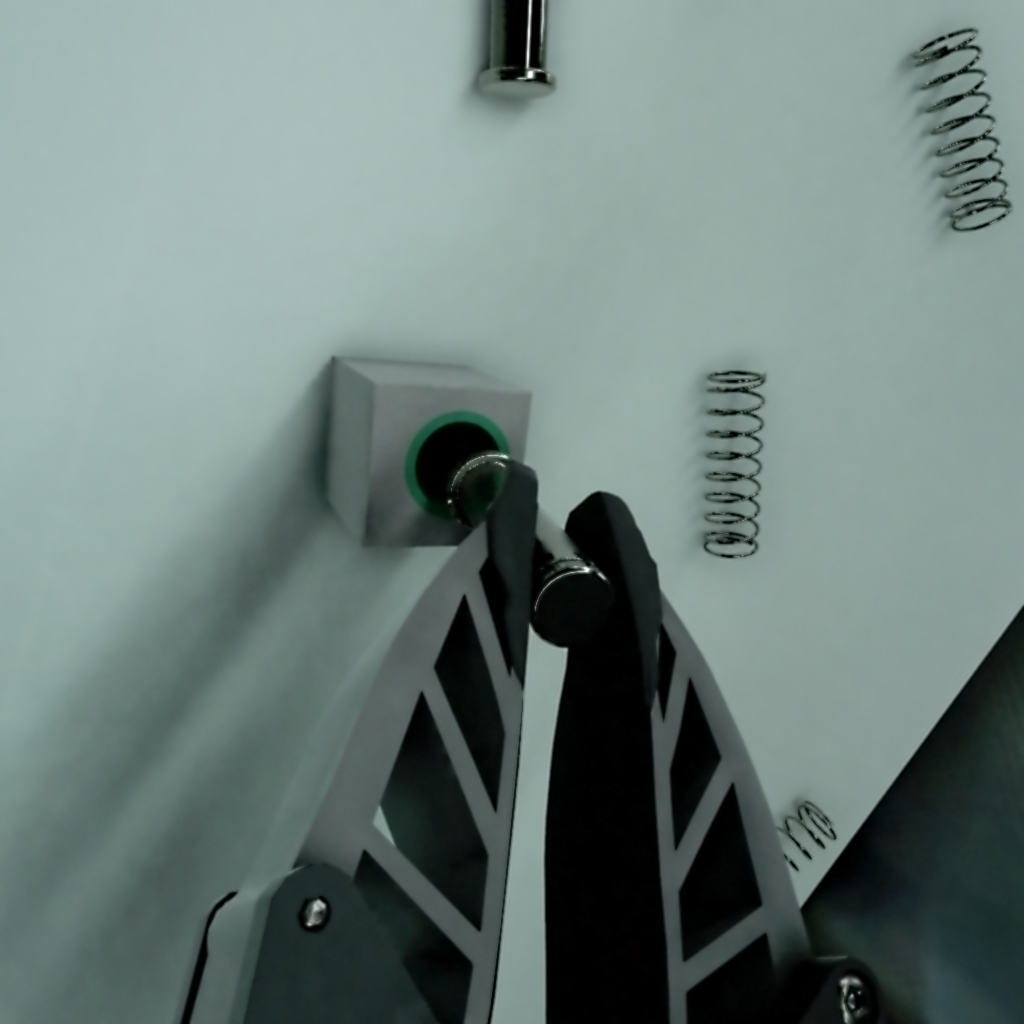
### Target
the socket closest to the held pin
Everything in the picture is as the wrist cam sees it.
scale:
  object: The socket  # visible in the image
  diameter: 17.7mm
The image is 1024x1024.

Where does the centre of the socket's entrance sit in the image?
[459, 466]
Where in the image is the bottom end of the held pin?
[486, 489]
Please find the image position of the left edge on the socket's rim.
[415, 471]
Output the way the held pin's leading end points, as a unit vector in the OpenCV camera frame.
[-0.22, -0.29, 0.93]
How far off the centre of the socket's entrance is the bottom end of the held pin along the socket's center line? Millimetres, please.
3 mm
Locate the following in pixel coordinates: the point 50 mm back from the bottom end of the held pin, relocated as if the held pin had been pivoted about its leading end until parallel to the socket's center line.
[612, 582]
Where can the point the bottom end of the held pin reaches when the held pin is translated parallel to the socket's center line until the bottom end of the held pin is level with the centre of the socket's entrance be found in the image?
[481, 485]
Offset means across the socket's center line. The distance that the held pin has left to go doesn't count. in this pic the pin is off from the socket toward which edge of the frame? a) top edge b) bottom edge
b
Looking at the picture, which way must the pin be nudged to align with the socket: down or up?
Up
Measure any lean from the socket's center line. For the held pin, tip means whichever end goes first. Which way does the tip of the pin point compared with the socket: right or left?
Right
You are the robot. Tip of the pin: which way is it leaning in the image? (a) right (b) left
a
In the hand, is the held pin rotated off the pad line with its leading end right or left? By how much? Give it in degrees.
right, 0.7°
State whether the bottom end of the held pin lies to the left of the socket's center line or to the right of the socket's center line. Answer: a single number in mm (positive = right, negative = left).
+5
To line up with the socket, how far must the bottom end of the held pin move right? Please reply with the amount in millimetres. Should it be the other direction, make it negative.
-5
